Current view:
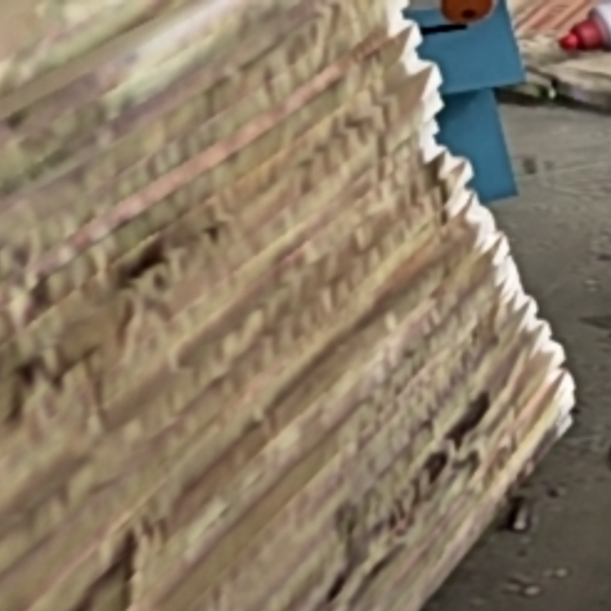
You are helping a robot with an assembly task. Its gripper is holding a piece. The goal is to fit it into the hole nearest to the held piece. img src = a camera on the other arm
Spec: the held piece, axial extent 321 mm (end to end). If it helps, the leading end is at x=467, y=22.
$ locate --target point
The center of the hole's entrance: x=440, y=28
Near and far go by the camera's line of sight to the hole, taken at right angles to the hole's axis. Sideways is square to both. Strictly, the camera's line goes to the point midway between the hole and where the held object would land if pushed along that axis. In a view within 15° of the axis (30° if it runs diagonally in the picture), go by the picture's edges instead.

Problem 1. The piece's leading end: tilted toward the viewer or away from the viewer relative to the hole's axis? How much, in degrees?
Hard to tell from this view: somewhere between 15° toward and 24° away. A closer look or another angle would help.
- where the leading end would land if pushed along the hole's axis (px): x=448, y=25
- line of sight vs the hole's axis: 16°
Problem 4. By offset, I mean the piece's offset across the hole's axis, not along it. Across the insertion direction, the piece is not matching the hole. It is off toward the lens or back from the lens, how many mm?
Back from the lens, 2.4 mm.
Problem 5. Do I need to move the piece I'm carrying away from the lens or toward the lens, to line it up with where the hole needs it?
I need to move it toward the lens.
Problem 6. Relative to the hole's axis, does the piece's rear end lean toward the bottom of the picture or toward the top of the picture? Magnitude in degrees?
Can't tell exactly from this view: somewhere between 64° up and 25° up. A closer look or another angle would help.
